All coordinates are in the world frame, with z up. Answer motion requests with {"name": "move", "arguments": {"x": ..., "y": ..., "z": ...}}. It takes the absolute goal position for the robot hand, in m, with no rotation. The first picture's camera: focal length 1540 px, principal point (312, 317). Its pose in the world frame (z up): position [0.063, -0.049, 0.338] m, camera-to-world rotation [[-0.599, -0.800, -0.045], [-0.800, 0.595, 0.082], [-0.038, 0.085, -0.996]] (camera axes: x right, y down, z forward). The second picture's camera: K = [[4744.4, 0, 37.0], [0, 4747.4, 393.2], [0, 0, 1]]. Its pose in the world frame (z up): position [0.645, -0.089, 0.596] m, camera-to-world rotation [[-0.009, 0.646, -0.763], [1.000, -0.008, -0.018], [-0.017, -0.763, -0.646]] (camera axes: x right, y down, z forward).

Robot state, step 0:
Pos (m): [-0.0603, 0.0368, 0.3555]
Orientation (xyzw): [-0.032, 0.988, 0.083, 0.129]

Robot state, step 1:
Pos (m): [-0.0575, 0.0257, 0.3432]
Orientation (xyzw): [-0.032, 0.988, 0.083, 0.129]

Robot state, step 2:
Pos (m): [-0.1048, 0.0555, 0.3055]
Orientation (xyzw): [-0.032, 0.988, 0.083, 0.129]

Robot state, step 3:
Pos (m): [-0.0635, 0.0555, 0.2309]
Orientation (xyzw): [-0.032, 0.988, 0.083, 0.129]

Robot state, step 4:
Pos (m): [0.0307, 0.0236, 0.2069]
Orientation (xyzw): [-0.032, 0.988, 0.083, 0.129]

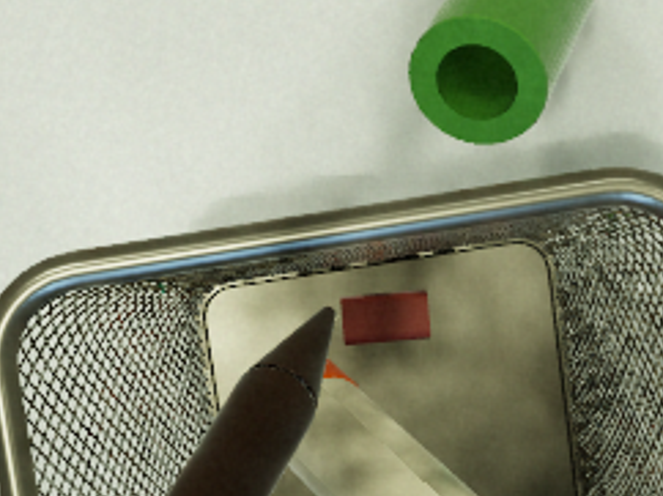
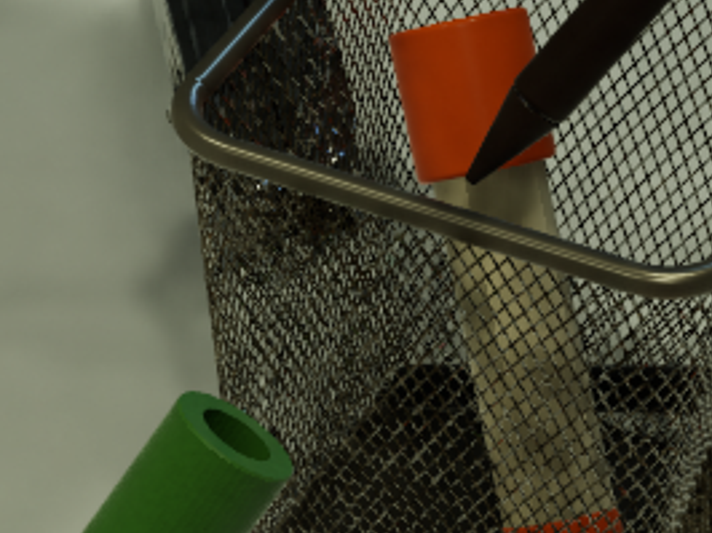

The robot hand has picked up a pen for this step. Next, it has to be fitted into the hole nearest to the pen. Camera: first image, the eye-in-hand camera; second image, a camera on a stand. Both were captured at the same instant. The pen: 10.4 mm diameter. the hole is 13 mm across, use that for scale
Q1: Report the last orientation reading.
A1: [-0.032, 0.988, 0.083, 0.129]
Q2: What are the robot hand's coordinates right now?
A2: [0.0307, 0.0236, 0.2069]
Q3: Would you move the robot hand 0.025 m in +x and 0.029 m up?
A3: {"name": "move", "arguments": {"x": 0.0557, "y": 0.0236, "z": 0.2359}}
